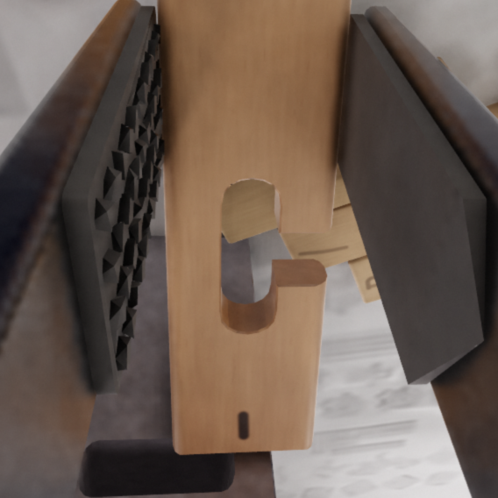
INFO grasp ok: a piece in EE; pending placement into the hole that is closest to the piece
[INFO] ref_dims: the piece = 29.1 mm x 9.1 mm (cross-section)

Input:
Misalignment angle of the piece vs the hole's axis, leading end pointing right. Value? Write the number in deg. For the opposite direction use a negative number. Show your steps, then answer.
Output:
Leading end at (243, 435)
50 mm back along its center line: (248, 223)
If it were straight, that would be at (280, 275)
The difference has a component of 34.6 px left
At about 5.98 px/mm, that's 34.6 / 5.98 = 5.8 mm
Its rear end leans asin(5.8 / 50) = 7° that way, so its leading end points right
=> +7
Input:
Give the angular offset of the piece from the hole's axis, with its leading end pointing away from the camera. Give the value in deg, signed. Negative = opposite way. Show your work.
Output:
If it were straight, the piece would be seen about 28° from end-on
It's seen about 42° from end-on
Its rear end leans 42 - 28 = 14° away from the camera, so its leading end points toward the camera
=> -14
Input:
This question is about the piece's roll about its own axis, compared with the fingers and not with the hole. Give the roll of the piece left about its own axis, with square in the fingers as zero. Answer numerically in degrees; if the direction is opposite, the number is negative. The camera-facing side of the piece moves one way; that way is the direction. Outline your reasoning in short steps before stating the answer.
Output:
Across its leading end, its midline runs from (173, 438) to (311, 433)
Square in the fingers, that would run from (173, 437) to (312, 433)
So it's rolled about 1° right
=> -1
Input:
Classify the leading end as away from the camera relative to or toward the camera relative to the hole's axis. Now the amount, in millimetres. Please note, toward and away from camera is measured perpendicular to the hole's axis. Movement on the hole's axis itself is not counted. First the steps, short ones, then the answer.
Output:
Leading end at (243, 435), hole at (158, 465)
Gap along the axis ≈ 3.1 mm
Pushed straight in, it lands at (241, 443)
Its miss has a component of 33.0 px away from the camera
Scale that way ≈ 4.93 px/mm
Offset = 33.0 / 4.93 = 6.7 mm
=> away, 6.7 mm
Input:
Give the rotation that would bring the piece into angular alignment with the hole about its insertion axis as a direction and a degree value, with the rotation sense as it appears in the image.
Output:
anticlockwise 2 deg
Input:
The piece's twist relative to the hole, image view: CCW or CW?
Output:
CW
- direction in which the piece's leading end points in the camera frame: [-0.03, 0.93, 0.36]
